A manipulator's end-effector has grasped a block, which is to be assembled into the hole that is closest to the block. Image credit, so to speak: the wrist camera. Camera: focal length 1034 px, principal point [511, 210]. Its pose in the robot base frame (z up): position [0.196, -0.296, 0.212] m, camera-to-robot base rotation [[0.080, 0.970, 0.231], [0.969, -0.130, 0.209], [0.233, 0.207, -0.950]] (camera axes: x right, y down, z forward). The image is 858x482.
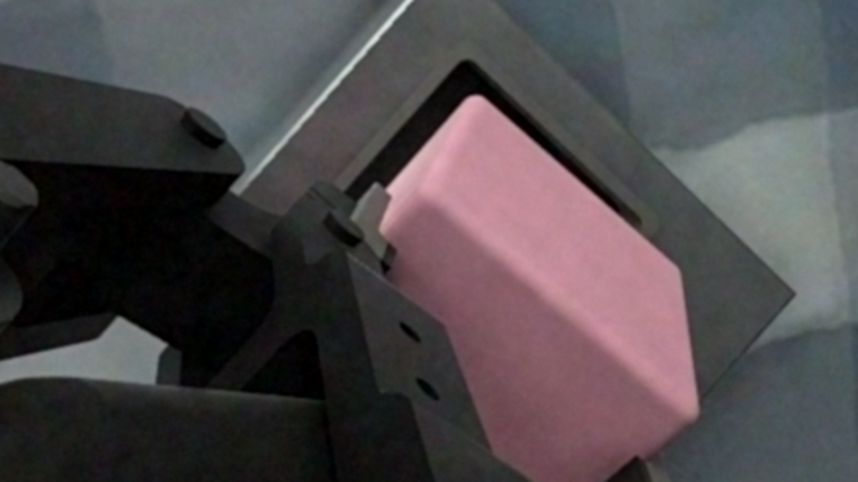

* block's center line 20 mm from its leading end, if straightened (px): [518, 307]
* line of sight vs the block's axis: 25°
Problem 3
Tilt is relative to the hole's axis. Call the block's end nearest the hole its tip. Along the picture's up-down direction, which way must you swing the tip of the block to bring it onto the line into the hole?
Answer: Downward
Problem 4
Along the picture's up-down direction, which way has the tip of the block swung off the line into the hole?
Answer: Upward
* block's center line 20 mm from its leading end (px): [477, 325]
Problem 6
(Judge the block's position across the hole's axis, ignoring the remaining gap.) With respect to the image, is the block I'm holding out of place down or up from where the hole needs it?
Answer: down
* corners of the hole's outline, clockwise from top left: [466, 53], [647, 223], [481, 410], [286, 255]
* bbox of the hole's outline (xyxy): [286, 53, 647, 410]
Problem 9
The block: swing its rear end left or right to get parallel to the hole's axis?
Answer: right
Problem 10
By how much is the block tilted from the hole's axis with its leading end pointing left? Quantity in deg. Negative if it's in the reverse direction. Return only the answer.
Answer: -19
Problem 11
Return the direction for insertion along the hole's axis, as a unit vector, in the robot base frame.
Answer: [0.00, 0.00, -1.00]
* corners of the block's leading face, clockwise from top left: [476, 88], [684, 270], [505, 439], [306, 279]
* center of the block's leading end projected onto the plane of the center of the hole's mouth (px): [473, 252]
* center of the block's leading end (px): [491, 274]
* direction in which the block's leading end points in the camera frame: [0.10, -0.35, 0.93]
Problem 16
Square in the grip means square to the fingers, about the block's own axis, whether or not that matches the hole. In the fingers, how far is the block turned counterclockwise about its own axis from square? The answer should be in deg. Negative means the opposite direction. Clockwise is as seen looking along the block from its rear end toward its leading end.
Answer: 1
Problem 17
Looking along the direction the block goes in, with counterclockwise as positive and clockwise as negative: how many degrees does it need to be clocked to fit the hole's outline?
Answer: -3°
